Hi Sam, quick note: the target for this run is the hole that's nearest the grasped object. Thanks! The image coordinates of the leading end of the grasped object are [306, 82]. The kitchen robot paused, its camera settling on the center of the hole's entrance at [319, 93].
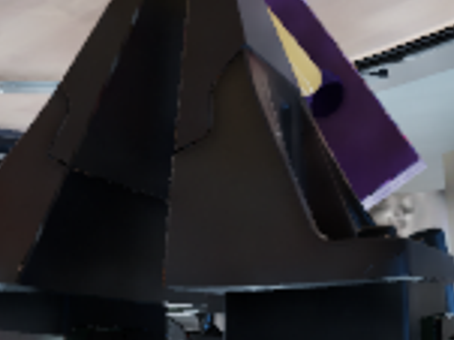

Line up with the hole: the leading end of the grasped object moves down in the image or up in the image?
Down

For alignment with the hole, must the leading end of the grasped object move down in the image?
Yes

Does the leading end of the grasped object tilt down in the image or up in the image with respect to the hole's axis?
Down

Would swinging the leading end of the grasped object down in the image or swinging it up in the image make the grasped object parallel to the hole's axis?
Up

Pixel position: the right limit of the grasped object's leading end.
[322, 79]

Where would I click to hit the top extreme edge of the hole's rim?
[317, 69]

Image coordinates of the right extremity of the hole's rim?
[344, 89]

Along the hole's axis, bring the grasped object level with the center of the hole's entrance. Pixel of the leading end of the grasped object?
[312, 86]

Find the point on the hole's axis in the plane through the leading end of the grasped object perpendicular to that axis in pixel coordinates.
[314, 89]
